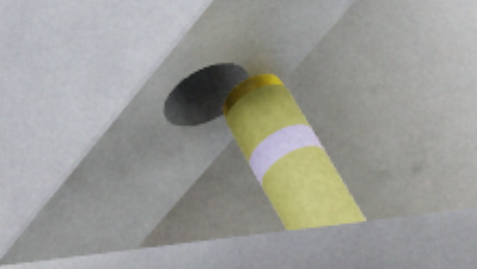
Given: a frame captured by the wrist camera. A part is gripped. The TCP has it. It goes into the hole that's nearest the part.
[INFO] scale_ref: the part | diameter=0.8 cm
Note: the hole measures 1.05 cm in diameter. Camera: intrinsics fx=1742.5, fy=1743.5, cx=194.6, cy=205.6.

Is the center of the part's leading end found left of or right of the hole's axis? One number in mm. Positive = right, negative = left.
4.4

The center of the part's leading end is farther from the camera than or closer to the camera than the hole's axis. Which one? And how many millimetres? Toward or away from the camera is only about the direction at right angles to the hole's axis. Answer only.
farther, 3.5 mm

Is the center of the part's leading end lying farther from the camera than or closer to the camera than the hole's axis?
farther
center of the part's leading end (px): (250, 94)
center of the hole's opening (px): (206, 95)
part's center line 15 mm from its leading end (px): (309, 196)
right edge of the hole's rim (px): (247, 73)
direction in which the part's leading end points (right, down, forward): [-0.41, -0.77, 0.48]
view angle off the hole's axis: 56.4°

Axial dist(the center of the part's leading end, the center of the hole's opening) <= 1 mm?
yes
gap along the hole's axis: 0.4 mm
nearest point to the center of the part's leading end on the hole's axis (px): (207, 97)
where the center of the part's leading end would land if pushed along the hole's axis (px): (248, 91)
